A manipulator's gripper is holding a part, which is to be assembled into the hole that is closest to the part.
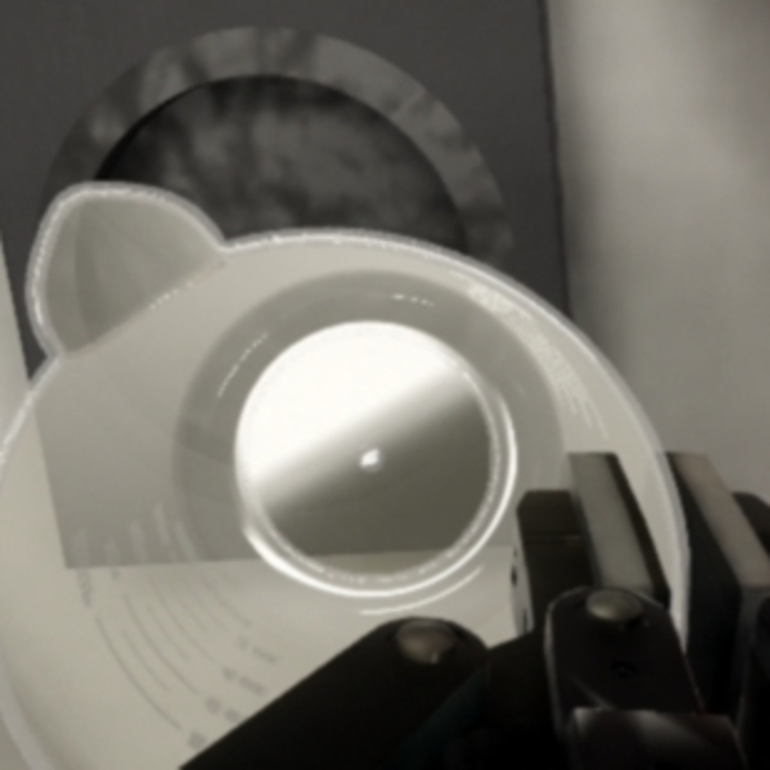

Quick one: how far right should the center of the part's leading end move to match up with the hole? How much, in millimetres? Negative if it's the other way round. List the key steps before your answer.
Leading end at [370, 457], hole at [268, 282]
Gap along the axis ≈ 7.1 mm
Pushed straight in, it lands at [376, 444]
Its miss has a component of 106.1 px right
Scale that way ≈ 5.4 px/mm
Offset = 106.1 / 5.4 = 19.6 mm
Final answer: -19.6

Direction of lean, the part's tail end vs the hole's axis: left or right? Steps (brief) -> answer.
Leading end at [370, 457]
50 mm back along its center line: [349, 520]
If it were straight, that would be at [316, 576]
The difference has a component of 31.8 px right
At about 6.96 px/mm, that's 31.8 / 6.96 = 4.6 mm
Its tail end leans asin(4.6 / 50) = 5° that way, so its leading end points left
Final answer: right

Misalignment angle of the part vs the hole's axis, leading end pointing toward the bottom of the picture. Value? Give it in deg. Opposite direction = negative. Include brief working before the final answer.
Leading end at [370, 457]
50 mm back along its center line: [349, 520]
If it were straight, that would be at [316, 576]
The difference has a component of 54.8 px toward the top of the picture
At about 6.5 px/mm, that's 54.8 / 6.5 = 8.4 mm
Its tail end leans asin(8.4 / 50) = 10° that way, so its leading end points toward the bottom of the picture
Final answer: +10

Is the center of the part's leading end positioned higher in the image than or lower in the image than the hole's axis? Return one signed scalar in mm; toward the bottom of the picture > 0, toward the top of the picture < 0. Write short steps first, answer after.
Leading end at [370, 457], hole at [268, 282]
Gap along the axis ≈ 7.1 mm
Pushed straight in, it lands at [376, 444]
Its miss has a component of 157.4 px toward the bottom of the picture
Scale that way ≈ 5.28 px/mm
Offset = 157.4 / 5.28 = 29.8 mm
Final answer: +29.8
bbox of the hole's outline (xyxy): [75, 76, 470, 472]
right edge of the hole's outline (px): [471, 289]
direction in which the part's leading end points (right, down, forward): [0.06, -0.11, 0.99]
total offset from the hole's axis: 35.7 mm
